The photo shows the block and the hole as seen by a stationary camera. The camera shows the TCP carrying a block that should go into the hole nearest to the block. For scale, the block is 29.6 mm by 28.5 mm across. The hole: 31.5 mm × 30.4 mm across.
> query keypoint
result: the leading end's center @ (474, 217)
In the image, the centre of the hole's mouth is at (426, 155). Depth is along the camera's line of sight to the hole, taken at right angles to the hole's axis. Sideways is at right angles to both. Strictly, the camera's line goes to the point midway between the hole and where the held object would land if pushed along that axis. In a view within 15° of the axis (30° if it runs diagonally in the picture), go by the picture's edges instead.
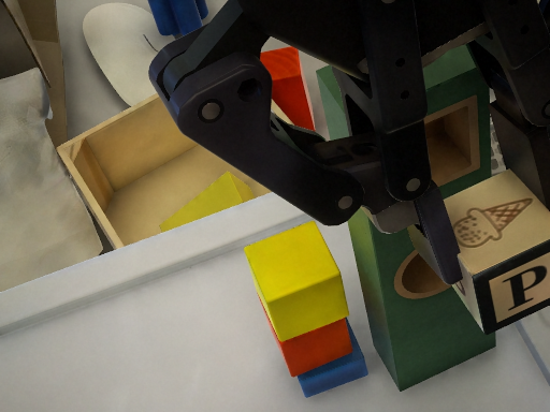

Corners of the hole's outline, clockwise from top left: (378, 144), (468, 104), (471, 165), (388, 203)
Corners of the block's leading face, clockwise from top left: (423, 207), (512, 165), (521, 227), (437, 266)
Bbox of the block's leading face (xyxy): [423, 165, 521, 266]
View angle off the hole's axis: 53 deg
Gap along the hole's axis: 32 mm
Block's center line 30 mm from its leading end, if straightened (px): (526, 289)
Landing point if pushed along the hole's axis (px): (425, 150)
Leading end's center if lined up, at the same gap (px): (475, 222)
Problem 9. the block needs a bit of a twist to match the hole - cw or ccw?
cw
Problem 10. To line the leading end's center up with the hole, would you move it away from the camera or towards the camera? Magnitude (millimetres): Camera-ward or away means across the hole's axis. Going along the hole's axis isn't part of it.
Away, 3 mm
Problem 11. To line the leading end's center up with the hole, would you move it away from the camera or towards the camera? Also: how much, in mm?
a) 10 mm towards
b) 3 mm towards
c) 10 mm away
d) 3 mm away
d
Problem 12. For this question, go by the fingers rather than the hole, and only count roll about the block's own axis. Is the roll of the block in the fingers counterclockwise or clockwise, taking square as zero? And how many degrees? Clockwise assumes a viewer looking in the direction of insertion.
Clockwise, 2 deg
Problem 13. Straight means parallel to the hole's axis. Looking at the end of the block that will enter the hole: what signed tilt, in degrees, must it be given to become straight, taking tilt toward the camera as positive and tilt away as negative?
6°
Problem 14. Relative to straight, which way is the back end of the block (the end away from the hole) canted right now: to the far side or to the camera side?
Camera side
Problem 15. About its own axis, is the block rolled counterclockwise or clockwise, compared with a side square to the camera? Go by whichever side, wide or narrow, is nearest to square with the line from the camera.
Clockwise
